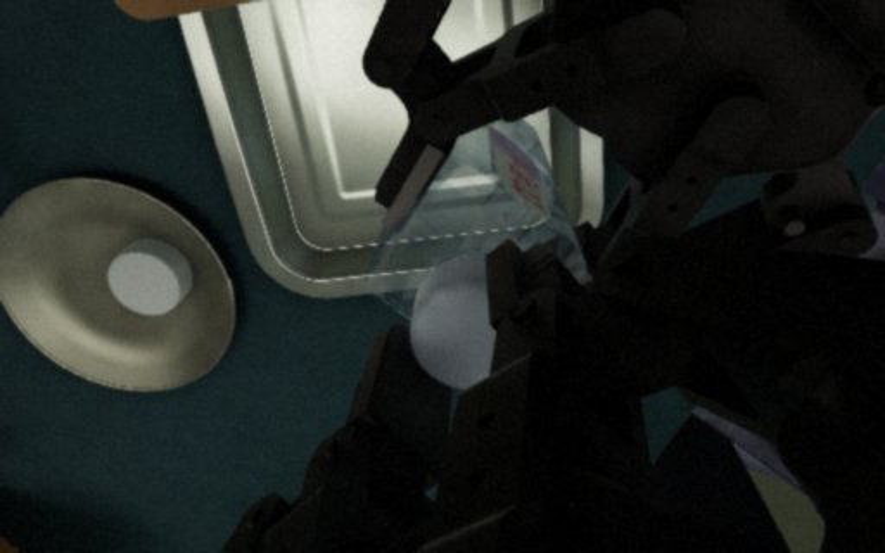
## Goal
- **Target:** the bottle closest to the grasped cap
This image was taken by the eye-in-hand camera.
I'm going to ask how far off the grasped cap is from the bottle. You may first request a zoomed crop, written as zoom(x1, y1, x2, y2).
zoom(330, 190, 590, 450)
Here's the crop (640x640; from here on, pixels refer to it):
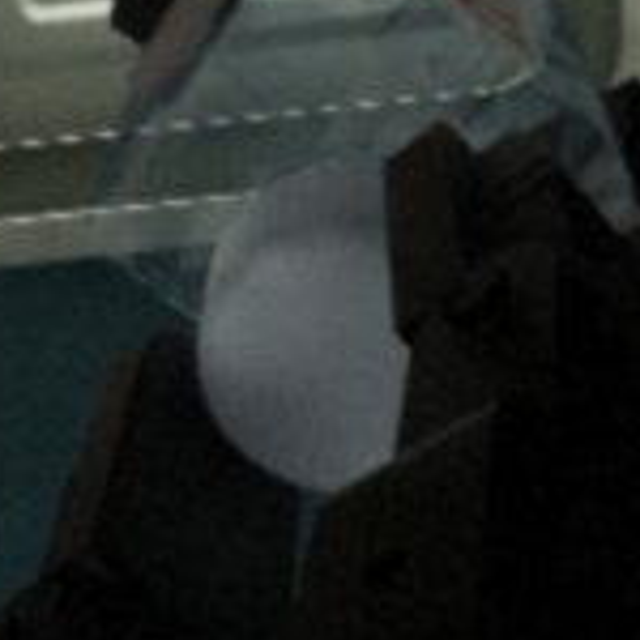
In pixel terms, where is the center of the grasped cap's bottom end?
(350, 294)
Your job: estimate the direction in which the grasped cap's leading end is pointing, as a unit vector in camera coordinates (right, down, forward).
[0.05, -0.39, 0.92]
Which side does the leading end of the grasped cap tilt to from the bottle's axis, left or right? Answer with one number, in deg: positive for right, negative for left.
0
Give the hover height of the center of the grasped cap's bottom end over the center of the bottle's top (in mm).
13 mm
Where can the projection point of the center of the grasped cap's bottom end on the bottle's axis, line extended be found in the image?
(353, 295)
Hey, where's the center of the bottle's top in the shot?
(353, 236)
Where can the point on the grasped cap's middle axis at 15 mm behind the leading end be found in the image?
(349, 365)
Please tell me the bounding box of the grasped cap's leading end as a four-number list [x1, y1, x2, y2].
[208, 160, 495, 418]
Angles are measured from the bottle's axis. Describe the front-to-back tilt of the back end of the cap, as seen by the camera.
Leaning toward the camera
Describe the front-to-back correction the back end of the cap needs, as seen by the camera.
Leaning away from the camera
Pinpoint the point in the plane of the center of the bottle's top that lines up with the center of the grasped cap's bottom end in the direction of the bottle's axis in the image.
(350, 235)
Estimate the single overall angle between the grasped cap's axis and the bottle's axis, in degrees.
4°
